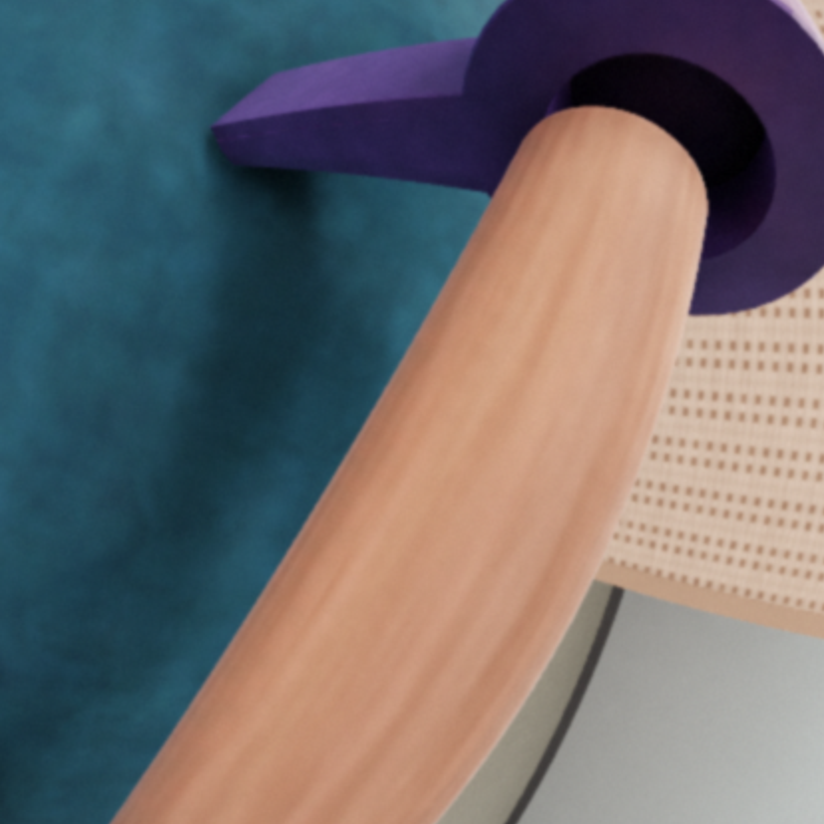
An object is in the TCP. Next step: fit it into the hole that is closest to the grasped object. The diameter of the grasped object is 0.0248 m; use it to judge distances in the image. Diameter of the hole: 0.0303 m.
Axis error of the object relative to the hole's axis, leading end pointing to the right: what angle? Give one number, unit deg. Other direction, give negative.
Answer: 1
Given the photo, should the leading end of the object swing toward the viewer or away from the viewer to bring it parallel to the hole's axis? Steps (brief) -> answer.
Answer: If it were straight, the object would be seen about 37° from end-on
It's seen about 43° from end-on
Its rear end leans 43 - 37 = 6° away from the viewer, so its leading end points toward the viewer
Answer: Away
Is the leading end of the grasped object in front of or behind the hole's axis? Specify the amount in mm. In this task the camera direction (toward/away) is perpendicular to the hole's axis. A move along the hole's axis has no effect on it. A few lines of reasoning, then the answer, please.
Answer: Leading end at x=614, y=180, hole at x=656, y=169
Gap along the axis ≈ 1.1 mm
Pushed straight in, it lands at x=615, y=175
Its miss has a component of 18.8 px away from the viewer
Scale that way ≈ 6.37 px/mm
Offset = 18.8 / 6.37 = 3.0 mm
Answer: Behind, 3.0 mm
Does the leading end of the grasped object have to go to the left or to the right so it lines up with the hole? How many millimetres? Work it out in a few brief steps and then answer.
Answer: Leading end at x=614, y=180, hole at x=656, y=169
Gap along the axis ≈ 1.1 mm
Pushed straight in, it lands at x=615, y=175
Its miss has a component of 38.4 px to the left
Scale that way ≈ 7.88 px/mm
Offset = 38.4 / 7.88 = 4.9 mm
Answer: Right, 4.9 mm
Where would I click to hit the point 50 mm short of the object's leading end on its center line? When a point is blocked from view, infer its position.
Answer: x=436, y=576
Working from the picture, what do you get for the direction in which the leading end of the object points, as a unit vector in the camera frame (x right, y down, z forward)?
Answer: [0.51, -0.82, 0.26]
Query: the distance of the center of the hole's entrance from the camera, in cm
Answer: 6.6 cm
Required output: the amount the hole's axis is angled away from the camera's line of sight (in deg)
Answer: 34 degrees
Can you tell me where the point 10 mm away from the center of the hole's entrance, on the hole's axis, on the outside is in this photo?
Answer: x=645, y=219
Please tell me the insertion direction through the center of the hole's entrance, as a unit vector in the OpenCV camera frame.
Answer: [0.52, -0.78, 0.36]
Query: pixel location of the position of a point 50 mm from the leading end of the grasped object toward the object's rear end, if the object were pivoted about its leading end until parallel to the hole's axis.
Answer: x=440, y=576
